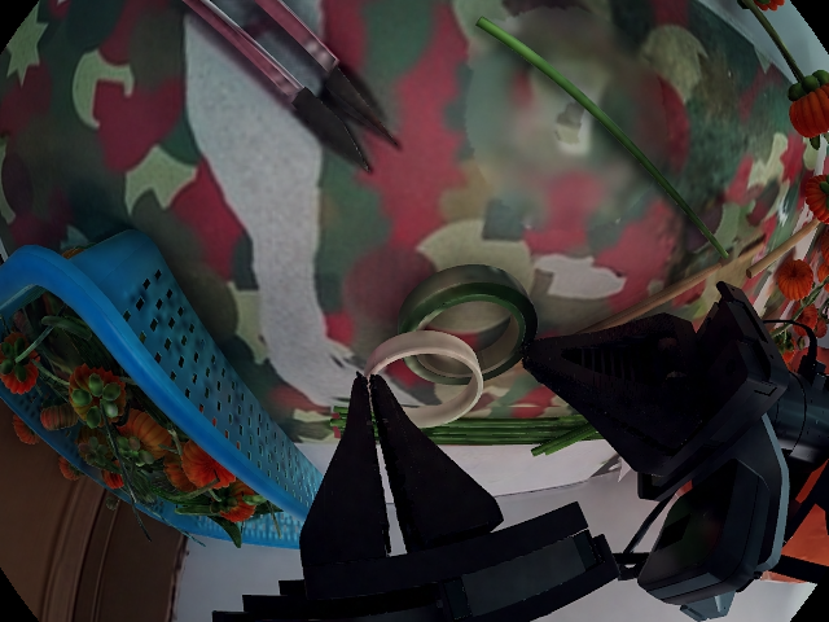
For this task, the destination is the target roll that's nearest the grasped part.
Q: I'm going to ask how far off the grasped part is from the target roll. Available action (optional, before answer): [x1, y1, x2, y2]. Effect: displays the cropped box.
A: [210, 90, 580, 460]
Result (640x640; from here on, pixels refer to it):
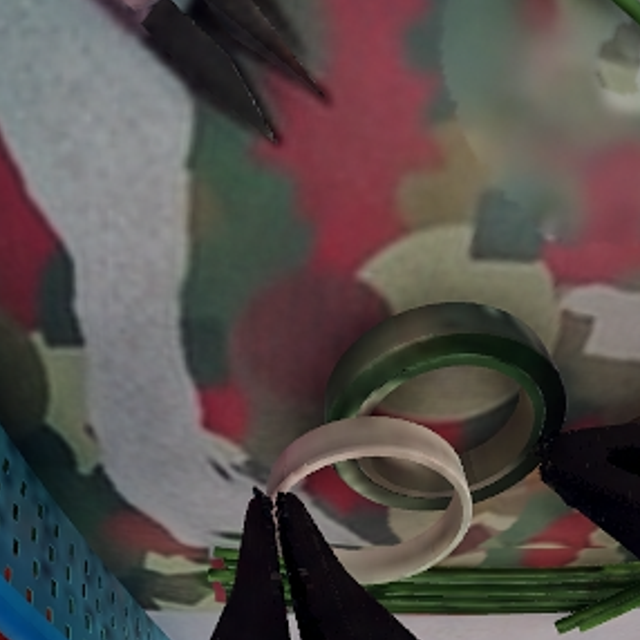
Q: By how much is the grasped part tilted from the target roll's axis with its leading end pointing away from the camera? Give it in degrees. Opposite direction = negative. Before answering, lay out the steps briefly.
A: Leading end at [366, 494]
10 mm back along its center line: [369, 524]
If it were straight, that would be at [369, 526]
The difference has a component of 1.9 px toward the camera
At about 2.51 px/mm, that's 1.9 / 2.51 = 0.8 mm
Its rear end leans asin(0.8 / 10) = 5° that way, so its leading end points away from the camera
=> 5
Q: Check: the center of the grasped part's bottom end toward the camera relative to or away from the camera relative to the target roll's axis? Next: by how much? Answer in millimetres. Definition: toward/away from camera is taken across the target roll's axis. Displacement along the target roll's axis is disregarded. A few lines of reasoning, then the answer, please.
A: Leading end at [366, 494], target roll at [450, 435]
Gap along the axis ≈ 9.0 mm
Pushed straight on, it lands at [363, 467]
Its miss has a component of 16.0 px away from the camera
Scale that way ≈ 2.67 px/mm
Offset = 16.0 / 2.67 = 6.0 mm
=> 6.0 mm away
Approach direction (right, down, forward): [-0.07, -0.63, 0.77]
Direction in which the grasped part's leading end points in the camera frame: [-0.05, -0.57, 0.82]
